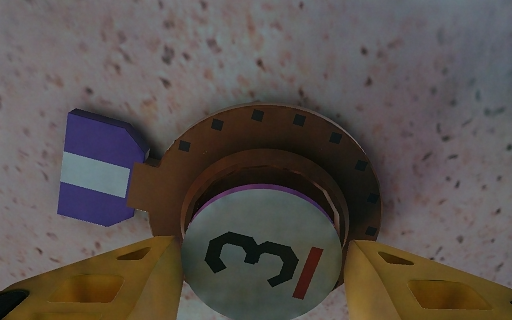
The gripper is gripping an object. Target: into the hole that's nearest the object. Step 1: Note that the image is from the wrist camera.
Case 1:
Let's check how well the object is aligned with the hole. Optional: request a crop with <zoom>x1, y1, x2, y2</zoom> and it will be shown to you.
<zoom>140, 50, 410, 320</zoom>
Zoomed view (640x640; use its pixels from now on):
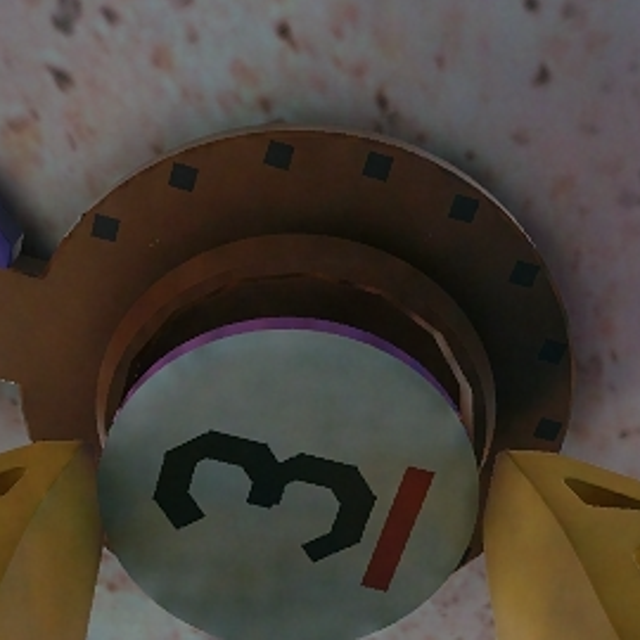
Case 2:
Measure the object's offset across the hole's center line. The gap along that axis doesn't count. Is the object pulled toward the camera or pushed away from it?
pulled
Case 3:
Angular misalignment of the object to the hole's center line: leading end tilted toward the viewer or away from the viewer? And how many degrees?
away, 1°
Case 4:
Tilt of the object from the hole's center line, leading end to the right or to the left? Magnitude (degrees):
0°
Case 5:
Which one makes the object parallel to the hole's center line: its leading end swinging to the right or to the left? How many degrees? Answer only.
0°
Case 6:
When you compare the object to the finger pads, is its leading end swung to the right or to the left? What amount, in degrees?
0°
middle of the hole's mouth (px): (295, 435)
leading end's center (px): (287, 483)
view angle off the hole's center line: 33°
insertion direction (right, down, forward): [0.02, -0.38, 0.92]
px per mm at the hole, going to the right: 8.2
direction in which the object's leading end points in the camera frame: [0.02, -0.37, 0.93]
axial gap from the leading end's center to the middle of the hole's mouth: 13 mm
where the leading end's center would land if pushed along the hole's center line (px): (288, 420)
